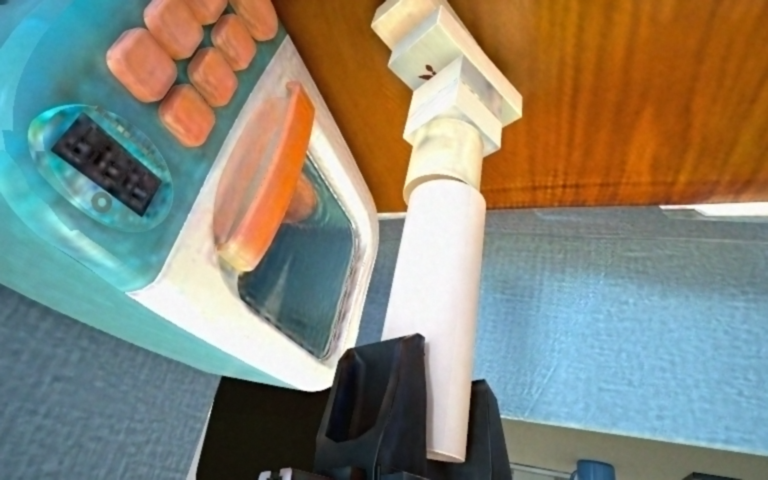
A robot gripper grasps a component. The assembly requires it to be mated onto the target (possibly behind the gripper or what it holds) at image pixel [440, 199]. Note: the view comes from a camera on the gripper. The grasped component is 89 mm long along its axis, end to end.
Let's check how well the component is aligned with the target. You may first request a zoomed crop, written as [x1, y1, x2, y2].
[320, 140, 580, 400]
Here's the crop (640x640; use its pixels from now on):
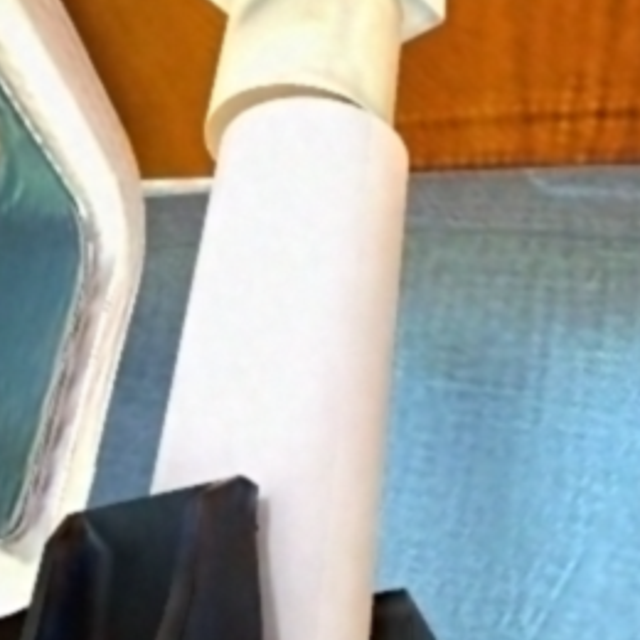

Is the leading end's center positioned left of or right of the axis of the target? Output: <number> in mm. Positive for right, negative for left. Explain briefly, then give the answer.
Leading end at (313,156), target at (295,146)
Gap along the axis ≈ 0.4 mm
Pushed straight on, it lands at (313,154)
Its miss has a component of 19.0 px right
Scale that way ≈ 6.32 px/mm
Offset = 19.0 / 6.32 = 3.0 mm
Final answer: +3.0

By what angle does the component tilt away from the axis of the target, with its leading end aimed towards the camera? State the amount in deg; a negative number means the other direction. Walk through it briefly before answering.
If it were straight, the component would be seen about 52° from end-on
It's seen about 53° from end-on
Its rear end leans 53 - 52 = 1° away from the camera, so its leading end points towards the camera
Final answer: +1

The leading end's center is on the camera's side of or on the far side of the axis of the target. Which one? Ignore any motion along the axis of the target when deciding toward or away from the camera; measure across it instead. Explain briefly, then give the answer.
Leading end at (313,156), target at (295,146)
Gap along the axis ≈ 0.4 mm
Pushed straight on, it lands at (313,154)
Its miss has a component of 6.0 px away from the camera
Scale that way ≈ 3.89 px/mm
Offset = 6.0 / 3.89 = 1.5 mm
Final answer: far side

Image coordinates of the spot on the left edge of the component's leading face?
(220,144)

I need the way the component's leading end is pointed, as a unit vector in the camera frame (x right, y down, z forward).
[0.19, -0.84, 0.50]

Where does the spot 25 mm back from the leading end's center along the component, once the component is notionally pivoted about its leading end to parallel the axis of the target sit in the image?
(293,290)

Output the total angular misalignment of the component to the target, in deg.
1
